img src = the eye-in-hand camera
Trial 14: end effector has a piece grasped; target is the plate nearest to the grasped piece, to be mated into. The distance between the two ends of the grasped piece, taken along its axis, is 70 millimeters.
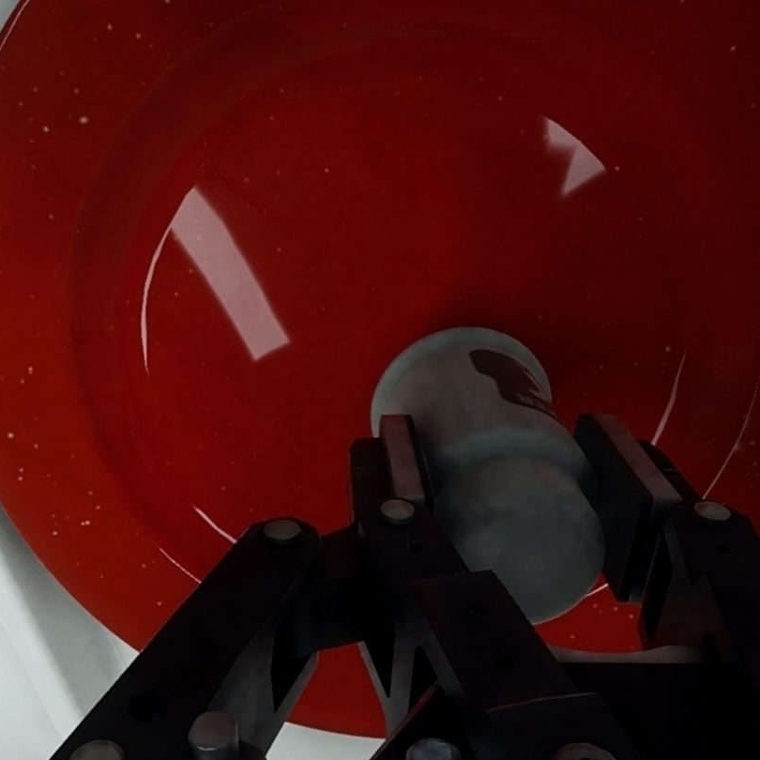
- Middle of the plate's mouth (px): (387, 371)
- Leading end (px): (459, 411)
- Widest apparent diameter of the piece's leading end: 182 px
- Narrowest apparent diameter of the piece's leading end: 158 px
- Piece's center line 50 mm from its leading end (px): (500, 512)
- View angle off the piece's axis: 26 deg
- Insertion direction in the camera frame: [0.16, -0.44, 0.88]
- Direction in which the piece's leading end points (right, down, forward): [0.03, -0.48, 0.88]
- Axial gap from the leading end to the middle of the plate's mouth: 25 mm
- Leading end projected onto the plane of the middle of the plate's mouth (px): (455, 378)
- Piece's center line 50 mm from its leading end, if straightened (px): (469, 503)
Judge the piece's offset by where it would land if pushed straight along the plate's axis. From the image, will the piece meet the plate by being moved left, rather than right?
Yes
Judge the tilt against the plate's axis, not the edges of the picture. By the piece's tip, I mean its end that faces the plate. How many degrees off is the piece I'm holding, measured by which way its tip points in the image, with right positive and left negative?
-7°
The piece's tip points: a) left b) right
a
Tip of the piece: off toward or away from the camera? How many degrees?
Toward, 3°
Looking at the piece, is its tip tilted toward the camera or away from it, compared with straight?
toward
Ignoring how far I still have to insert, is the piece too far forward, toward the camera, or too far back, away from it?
It's too far back.
